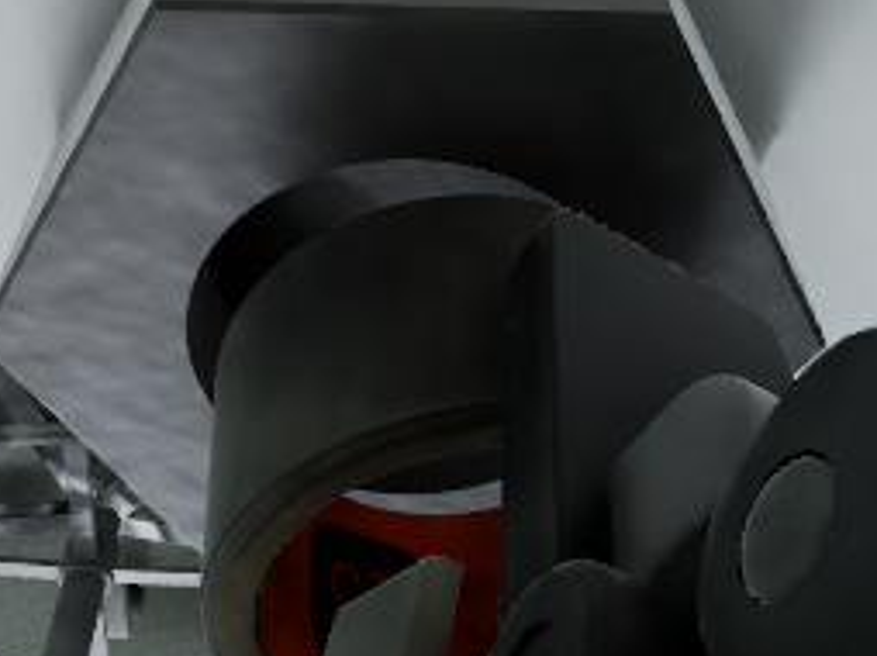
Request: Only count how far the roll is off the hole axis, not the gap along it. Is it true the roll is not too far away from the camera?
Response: Yes
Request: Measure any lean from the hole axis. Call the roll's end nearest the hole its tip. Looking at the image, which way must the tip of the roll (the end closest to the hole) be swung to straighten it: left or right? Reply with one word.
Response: right
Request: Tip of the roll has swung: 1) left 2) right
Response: 1
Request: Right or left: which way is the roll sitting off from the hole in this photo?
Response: right
